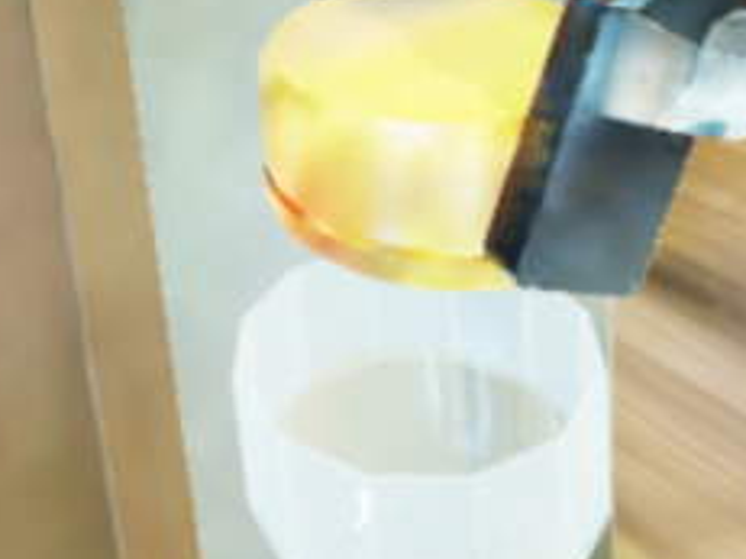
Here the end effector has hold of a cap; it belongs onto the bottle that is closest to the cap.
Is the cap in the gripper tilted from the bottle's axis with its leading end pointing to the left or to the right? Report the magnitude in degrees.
Left, 2°

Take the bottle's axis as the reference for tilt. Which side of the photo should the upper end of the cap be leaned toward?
The left.

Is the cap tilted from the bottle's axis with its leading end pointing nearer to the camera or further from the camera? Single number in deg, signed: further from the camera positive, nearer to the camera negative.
-1

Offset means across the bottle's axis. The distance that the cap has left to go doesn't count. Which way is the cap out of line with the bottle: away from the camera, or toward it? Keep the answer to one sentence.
It is out of line away from the camera.

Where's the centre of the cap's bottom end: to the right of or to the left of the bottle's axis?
Right

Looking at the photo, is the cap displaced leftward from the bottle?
No

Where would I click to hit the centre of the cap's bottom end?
(440, 187)

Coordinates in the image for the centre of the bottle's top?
(412, 344)

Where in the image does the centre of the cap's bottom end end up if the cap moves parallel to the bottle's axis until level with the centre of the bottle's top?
(442, 222)
